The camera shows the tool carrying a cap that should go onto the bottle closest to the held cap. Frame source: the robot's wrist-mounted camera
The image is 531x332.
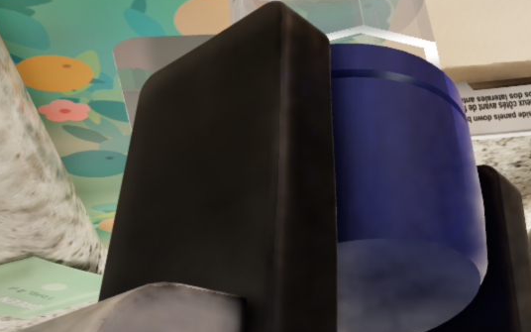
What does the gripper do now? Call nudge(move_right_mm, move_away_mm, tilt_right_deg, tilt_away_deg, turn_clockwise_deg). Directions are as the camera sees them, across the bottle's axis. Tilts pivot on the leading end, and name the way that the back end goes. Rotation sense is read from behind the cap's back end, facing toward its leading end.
nudge(2.2, -0.5, 0, 12, 0)

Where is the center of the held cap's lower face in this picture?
(329, 129)

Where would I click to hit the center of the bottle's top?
(341, 85)

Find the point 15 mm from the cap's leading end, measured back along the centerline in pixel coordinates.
(347, 242)

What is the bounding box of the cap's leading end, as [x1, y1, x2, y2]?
[194, 36, 460, 200]

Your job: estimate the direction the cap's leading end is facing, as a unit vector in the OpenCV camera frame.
[-0.12, -0.73, 0.68]

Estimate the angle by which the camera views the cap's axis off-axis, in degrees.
53

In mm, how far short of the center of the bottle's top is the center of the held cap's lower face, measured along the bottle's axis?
5.3 mm

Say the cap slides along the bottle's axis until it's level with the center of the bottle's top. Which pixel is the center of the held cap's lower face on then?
(324, 90)

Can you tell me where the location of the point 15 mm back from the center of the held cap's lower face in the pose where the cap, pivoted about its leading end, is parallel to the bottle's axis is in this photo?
(348, 253)

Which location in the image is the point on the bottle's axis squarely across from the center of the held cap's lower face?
(348, 124)
